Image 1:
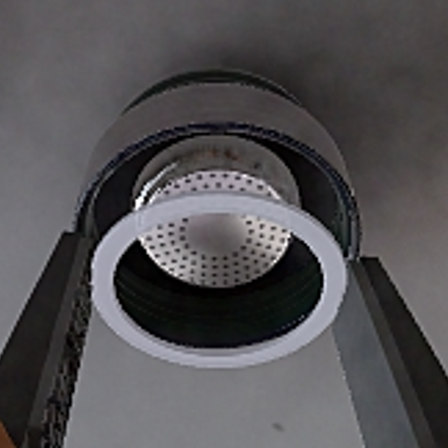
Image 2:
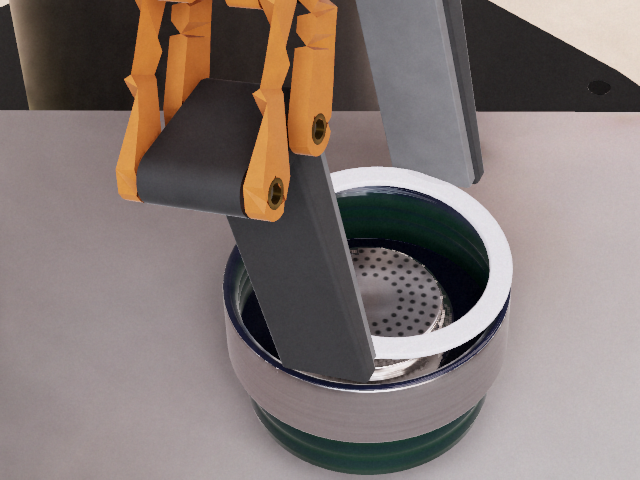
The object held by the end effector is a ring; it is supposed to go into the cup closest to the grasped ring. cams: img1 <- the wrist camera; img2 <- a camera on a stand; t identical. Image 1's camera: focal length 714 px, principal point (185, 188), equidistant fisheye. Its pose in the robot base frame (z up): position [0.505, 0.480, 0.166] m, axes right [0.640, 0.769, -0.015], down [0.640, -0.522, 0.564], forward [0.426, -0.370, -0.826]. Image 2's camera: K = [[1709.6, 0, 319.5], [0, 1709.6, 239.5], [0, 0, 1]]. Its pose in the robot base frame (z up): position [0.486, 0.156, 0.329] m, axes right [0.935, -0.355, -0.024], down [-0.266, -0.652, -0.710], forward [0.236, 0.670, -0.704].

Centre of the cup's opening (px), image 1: (216, 250)
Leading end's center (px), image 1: (218, 286)
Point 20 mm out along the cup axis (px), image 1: (218, 310)
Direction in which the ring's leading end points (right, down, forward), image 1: [0.03, -0.64, 0.77]
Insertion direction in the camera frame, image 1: [0.02, -0.56, 0.83]
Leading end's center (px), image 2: (386, 261)
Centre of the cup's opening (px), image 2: (366, 279)
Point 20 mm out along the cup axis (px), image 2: (366, 218)
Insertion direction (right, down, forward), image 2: [0.02, 0.71, 0.70]
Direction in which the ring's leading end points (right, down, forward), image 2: [-0.06, 0.67, 0.74]
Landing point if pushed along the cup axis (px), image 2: (386, 282)
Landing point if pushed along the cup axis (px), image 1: (217, 266)
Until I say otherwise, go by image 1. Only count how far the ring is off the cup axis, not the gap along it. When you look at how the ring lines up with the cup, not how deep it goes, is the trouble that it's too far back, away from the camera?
Yes
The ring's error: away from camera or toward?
Away from the camera.
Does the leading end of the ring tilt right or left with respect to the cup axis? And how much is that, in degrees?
1° right
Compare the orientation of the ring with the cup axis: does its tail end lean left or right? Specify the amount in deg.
1° left
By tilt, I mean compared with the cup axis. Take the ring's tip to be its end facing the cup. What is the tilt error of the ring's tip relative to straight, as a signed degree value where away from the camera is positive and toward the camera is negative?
-5°
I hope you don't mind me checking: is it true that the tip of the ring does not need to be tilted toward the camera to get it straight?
Yes
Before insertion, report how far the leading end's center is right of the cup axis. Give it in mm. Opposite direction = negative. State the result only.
0.1
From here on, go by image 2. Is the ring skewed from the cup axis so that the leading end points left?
Yes
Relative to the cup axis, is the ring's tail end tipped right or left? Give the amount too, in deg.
5° right
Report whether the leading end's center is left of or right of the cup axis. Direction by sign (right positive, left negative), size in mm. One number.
4.6
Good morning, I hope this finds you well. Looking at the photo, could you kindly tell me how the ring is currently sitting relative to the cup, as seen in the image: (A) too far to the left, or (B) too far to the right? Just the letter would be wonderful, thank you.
B
